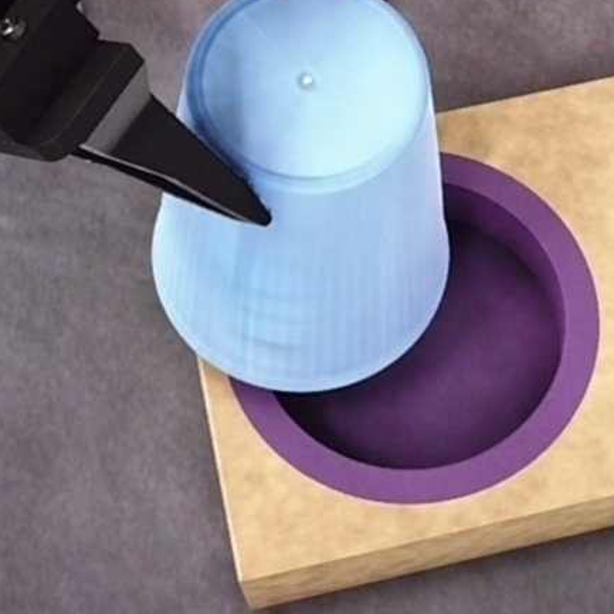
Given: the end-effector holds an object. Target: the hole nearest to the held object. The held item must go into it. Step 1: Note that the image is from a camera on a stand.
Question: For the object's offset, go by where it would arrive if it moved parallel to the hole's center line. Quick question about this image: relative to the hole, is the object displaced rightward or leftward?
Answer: It's displaced leftward.
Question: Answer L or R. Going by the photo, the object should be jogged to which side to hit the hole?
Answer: R
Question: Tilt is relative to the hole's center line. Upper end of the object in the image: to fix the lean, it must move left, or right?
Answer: left
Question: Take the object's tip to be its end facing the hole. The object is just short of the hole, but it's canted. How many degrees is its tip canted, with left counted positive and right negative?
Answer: +4°
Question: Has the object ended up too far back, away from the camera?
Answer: Yes
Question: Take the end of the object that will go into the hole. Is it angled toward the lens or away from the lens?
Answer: Away from the lens
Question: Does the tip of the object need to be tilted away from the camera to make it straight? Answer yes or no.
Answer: no
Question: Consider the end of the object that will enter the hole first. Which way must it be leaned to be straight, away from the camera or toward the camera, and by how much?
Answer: Toward the camera, 2°
